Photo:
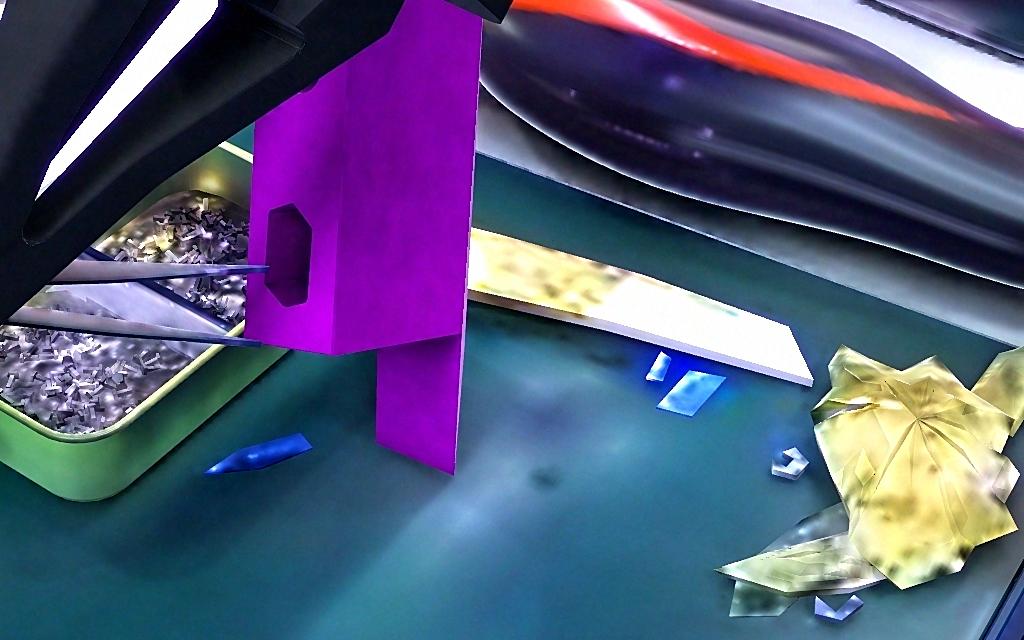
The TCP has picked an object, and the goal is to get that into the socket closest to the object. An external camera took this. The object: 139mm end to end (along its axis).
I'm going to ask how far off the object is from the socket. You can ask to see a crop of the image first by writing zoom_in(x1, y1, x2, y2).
zoom_in(60, 90, 440, 470)
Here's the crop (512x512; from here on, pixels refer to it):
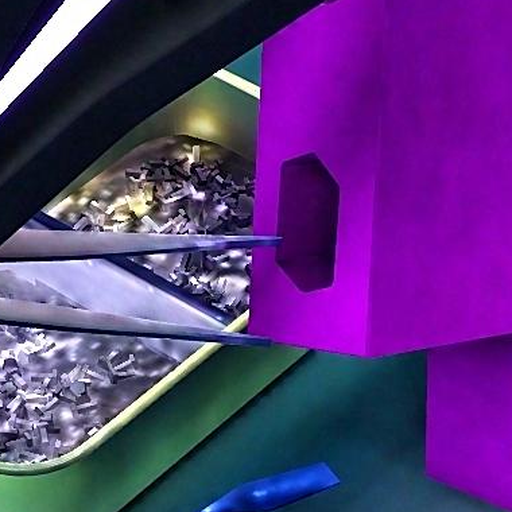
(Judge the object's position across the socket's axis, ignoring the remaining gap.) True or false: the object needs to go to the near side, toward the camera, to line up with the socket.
True
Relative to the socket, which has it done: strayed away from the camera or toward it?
away
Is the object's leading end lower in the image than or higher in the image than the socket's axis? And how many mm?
lower, 8.5 mm
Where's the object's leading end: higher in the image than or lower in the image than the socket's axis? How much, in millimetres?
lower, 8.5 mm
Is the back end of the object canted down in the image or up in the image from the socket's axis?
up
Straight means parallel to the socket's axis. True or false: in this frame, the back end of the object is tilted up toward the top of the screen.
True
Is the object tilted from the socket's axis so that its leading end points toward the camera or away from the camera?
away
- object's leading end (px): [275, 292]
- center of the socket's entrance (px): [307, 222]
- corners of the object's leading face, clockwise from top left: [276, 239], [282, 239], [274, 345], [267, 344]
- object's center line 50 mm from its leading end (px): [42, 278]
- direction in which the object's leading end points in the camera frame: [0.44, 0.03, 0.90]
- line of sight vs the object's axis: 32.4 deg
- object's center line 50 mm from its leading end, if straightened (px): [20, 326]
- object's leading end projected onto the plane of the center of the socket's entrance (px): [284, 290]
